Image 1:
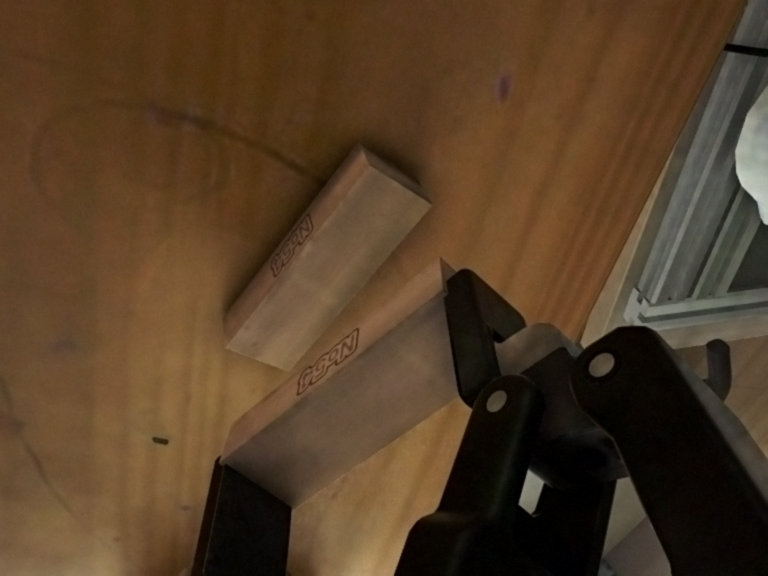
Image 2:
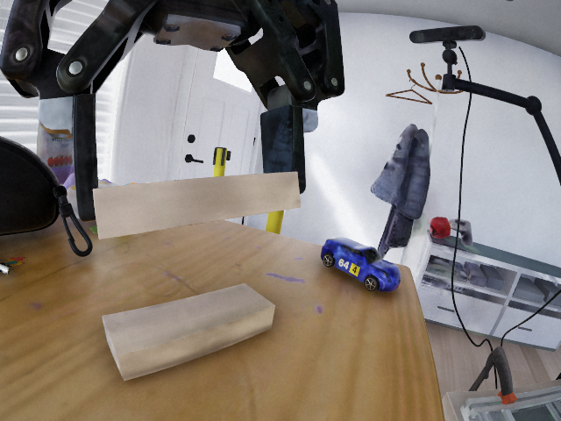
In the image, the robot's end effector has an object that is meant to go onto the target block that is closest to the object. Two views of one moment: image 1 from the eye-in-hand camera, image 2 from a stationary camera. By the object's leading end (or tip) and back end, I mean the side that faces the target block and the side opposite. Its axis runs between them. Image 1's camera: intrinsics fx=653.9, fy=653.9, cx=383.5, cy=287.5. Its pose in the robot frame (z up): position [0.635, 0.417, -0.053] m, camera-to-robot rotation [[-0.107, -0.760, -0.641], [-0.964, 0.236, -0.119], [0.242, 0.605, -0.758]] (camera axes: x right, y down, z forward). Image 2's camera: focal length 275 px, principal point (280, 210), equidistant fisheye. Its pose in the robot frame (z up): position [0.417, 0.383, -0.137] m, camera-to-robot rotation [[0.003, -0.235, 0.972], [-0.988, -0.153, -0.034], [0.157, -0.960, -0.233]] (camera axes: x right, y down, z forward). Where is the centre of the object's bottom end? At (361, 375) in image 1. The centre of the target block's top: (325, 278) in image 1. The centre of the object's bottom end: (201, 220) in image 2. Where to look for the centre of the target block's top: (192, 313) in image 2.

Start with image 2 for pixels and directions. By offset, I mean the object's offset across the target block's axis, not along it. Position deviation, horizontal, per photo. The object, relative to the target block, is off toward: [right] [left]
Right
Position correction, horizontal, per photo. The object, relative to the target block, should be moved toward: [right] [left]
Left
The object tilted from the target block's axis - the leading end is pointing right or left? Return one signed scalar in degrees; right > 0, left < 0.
12
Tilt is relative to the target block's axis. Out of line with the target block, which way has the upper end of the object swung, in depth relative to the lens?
Away from the lens
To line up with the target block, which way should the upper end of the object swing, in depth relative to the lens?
Toward the lens
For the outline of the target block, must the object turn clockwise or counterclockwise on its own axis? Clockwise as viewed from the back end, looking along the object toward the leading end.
counterclockwise
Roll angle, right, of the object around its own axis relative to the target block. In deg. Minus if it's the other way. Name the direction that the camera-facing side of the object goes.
-7
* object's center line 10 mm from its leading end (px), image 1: (358, 401)
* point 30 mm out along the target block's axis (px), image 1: (344, 345)
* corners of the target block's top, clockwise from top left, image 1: (370, 162), (435, 204), (288, 373), (222, 348)
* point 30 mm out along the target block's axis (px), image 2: (194, 250)
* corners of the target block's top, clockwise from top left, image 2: (100, 315), (245, 282), (276, 305), (116, 356)
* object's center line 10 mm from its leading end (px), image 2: (198, 192)
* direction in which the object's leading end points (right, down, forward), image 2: [0.10, 0.99, 0.08]
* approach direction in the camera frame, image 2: [-0.16, 0.96, 0.23]
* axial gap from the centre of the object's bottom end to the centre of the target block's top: 42.3 mm
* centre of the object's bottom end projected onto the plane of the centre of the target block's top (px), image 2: (197, 314)
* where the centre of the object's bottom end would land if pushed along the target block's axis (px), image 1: (331, 277)
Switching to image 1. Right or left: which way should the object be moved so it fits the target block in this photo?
left
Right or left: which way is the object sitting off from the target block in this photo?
right
